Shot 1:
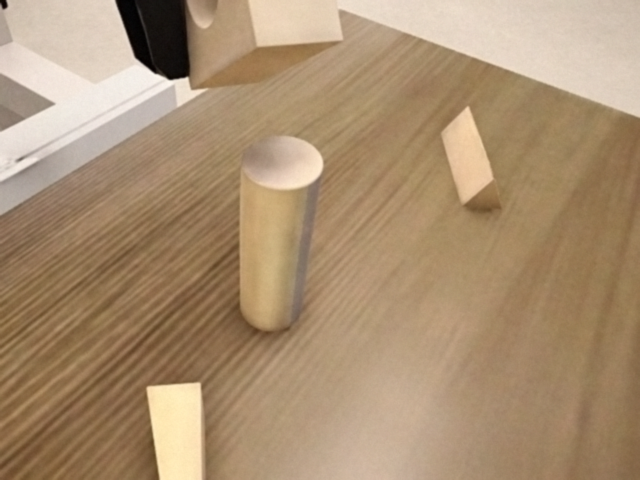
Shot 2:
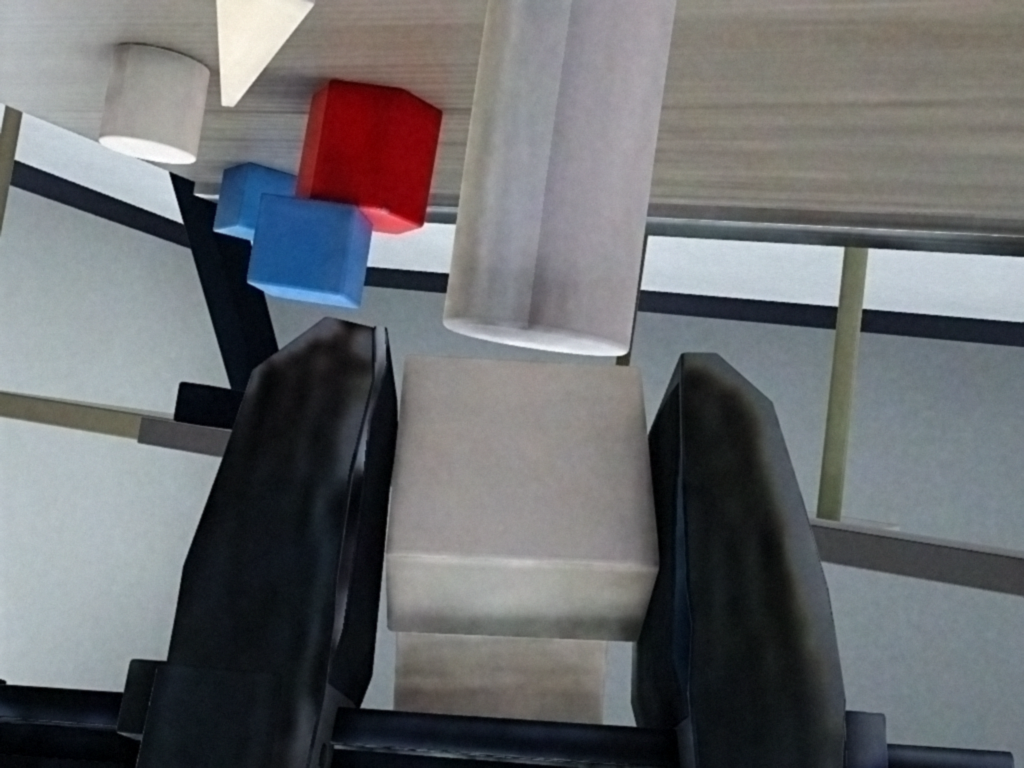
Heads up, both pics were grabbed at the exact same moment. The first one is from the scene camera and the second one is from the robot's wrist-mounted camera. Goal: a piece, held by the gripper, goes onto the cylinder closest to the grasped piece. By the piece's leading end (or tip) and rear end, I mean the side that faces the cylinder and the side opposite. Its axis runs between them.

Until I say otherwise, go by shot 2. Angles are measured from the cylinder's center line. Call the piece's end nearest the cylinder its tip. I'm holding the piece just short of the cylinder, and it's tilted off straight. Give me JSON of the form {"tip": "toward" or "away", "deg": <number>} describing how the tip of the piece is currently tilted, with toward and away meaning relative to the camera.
{"tip": "away", "deg": 40}
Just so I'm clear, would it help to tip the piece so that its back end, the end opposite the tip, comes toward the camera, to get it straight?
No
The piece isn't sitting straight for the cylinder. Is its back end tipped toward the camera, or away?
Toward
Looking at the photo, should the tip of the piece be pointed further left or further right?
It should be pointed further right.
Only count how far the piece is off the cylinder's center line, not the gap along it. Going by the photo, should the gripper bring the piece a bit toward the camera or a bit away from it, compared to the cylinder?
A bit away from the camera, 17.8 mm.
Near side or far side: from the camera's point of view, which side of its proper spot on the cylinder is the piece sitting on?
Near side
